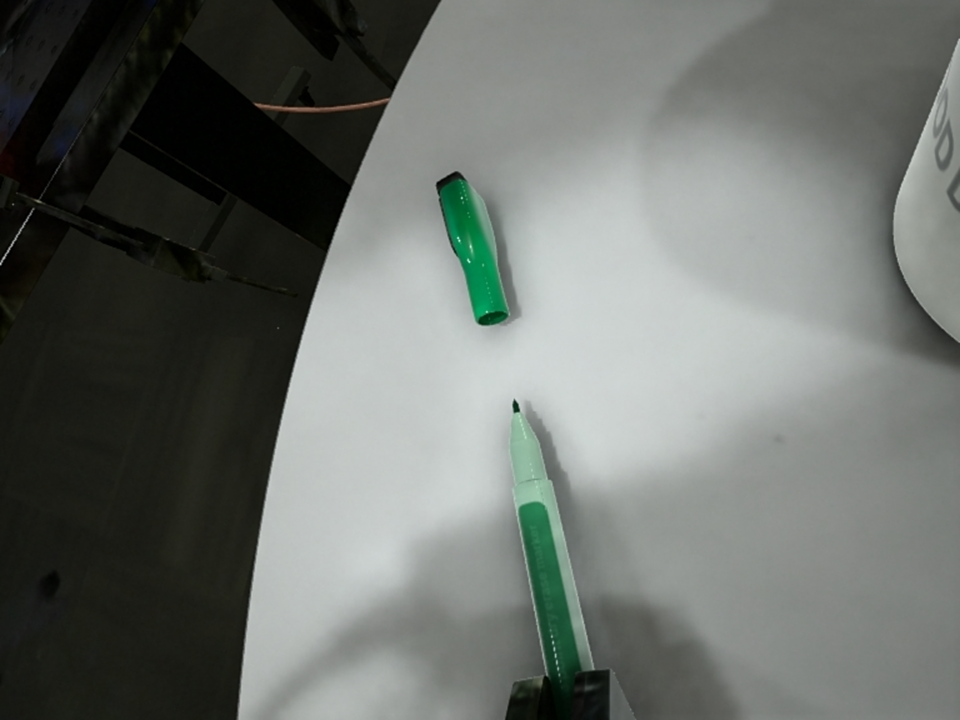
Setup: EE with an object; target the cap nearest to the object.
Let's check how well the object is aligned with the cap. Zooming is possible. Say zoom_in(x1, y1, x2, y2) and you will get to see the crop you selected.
zoom_in(370, 240, 630, 500)
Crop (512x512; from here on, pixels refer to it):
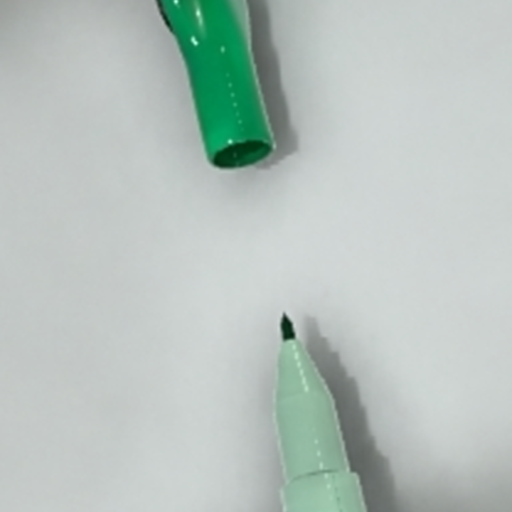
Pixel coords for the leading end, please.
(283, 311)
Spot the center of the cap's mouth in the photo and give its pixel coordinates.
(241, 154)
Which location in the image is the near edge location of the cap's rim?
(238, 142)
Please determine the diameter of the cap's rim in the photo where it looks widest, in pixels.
59
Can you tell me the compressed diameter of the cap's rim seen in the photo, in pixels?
24
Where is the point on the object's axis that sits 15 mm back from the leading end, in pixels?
(304, 410)
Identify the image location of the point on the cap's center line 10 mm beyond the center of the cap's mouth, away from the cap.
(257, 214)
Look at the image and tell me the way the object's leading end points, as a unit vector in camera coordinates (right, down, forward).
[-0.15, -0.86, 0.49]
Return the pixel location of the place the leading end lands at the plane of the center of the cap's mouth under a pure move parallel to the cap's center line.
(243, 156)
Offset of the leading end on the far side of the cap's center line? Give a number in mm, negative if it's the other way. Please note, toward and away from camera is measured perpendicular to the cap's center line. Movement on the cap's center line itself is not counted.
+0.7
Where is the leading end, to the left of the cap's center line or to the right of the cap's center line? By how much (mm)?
0.2 mm right
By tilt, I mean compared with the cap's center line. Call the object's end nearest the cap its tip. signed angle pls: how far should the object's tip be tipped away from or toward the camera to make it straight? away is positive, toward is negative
-10.5°
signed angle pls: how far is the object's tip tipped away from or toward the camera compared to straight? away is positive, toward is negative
+10.5°
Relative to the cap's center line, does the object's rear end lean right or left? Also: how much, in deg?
2.8 degrees left
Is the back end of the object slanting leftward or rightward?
It slants leftward.
